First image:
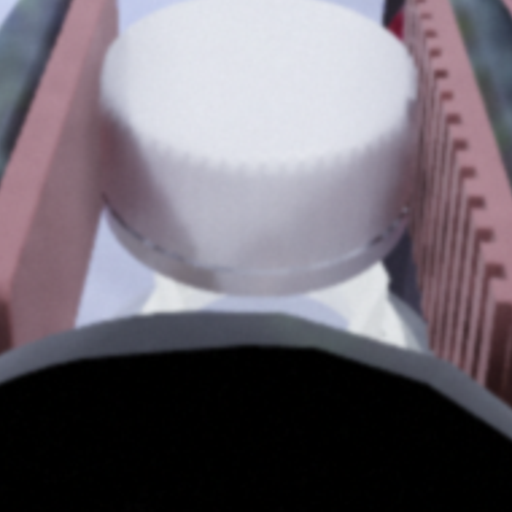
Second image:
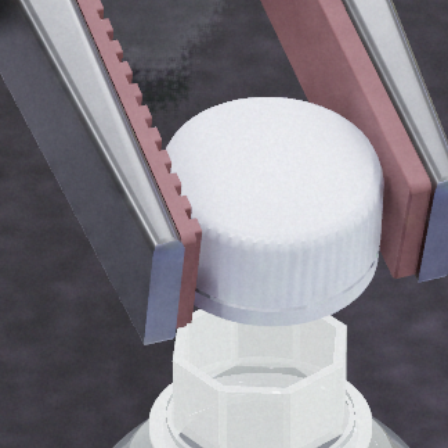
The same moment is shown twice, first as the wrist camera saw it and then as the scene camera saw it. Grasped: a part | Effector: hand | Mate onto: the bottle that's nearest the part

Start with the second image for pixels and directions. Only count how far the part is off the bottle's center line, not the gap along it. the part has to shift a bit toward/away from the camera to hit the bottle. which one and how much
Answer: toward, 2.1 mm
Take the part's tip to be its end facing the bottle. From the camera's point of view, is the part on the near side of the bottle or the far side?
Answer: The far side.
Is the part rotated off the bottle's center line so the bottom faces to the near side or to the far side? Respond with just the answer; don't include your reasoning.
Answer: far side
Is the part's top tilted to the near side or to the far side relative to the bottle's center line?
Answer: near side
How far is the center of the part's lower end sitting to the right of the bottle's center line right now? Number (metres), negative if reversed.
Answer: 0.0011
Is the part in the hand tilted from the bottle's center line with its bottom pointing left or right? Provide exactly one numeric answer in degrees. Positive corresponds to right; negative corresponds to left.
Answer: -3
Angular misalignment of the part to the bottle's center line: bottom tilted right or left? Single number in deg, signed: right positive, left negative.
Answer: -3
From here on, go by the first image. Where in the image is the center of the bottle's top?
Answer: (270, 271)
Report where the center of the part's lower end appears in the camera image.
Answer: (254, 192)
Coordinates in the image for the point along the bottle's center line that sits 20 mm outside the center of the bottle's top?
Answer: (272, 140)
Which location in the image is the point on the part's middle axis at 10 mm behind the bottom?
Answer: (256, 109)
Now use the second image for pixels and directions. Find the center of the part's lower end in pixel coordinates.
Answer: (267, 248)
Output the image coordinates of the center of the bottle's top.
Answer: (259, 342)
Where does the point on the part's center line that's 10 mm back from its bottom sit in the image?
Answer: (270, 193)
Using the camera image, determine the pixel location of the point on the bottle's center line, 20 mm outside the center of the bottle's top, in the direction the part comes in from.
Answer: (259, 221)
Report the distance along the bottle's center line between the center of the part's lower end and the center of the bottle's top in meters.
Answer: 0.0142 m
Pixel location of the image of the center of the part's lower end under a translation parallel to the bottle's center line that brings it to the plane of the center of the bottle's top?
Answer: (267, 334)
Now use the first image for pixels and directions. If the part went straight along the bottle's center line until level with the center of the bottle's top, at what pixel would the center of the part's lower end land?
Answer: (254, 282)
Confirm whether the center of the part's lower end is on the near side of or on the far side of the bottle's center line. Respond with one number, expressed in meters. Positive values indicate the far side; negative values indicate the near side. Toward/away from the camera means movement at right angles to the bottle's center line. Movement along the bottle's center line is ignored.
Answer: -0.0015
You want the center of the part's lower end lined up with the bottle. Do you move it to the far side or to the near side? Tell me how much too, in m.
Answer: 0.0015 m to the far side
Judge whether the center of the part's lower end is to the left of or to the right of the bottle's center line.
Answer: left
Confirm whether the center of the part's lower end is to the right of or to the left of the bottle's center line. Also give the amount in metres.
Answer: 0.0017 m left
